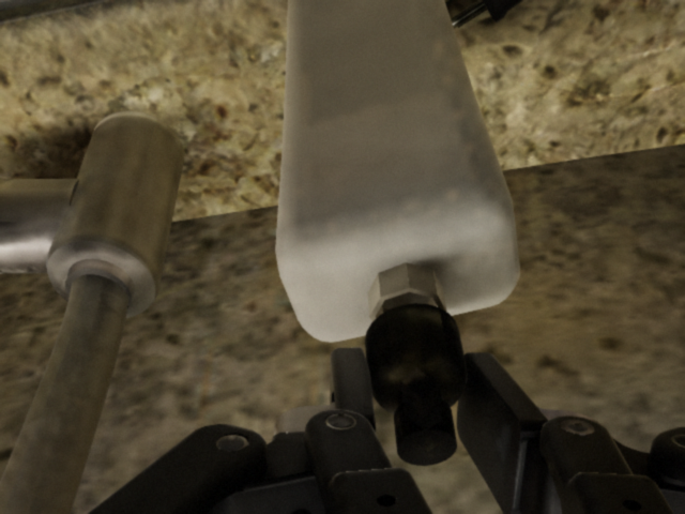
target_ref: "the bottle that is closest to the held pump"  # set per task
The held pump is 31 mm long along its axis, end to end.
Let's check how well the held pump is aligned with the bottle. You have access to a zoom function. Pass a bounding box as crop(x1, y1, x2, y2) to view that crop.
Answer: crop(300, 240, 560, 500)
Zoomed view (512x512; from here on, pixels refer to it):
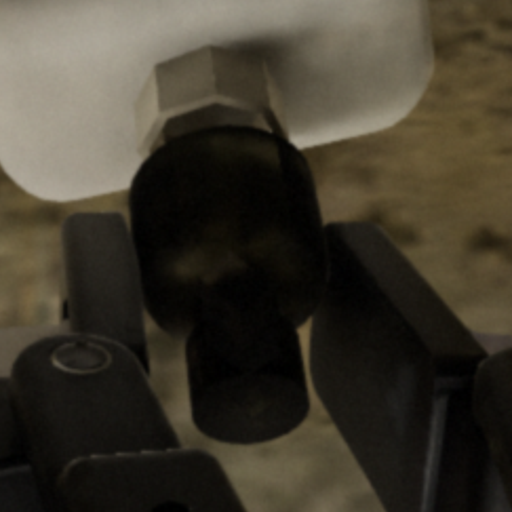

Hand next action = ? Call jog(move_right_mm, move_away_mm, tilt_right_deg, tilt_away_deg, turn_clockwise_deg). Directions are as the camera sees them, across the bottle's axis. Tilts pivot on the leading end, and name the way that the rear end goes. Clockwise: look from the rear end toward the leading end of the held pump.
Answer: jog(-0.2, 1.9, 0, -2, 0)
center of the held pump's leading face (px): (220, 192)
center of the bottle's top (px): (213, 147)
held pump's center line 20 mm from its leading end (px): (239, 330)
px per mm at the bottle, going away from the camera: 5.1
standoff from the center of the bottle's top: 9 mm
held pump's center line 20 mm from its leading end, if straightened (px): (238, 327)
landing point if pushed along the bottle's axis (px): (213, 137)
